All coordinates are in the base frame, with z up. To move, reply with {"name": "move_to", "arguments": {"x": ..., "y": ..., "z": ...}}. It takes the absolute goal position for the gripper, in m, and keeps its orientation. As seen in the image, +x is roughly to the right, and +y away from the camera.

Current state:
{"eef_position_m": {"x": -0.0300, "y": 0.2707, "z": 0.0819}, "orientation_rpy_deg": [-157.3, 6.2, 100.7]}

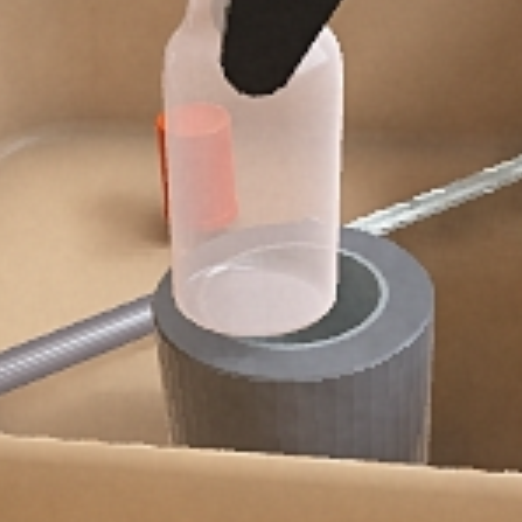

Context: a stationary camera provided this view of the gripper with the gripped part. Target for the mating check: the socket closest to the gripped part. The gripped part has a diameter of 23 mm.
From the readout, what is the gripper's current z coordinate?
0.0819

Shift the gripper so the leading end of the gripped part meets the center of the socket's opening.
{"name": "move_to", "arguments": {"x": -0.0253, "y": 0.2774, "z": 0.0791}}

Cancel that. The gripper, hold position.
{"name": "move_to", "arguments": {"x": -0.0300, "y": 0.2707, "z": 0.0819}}
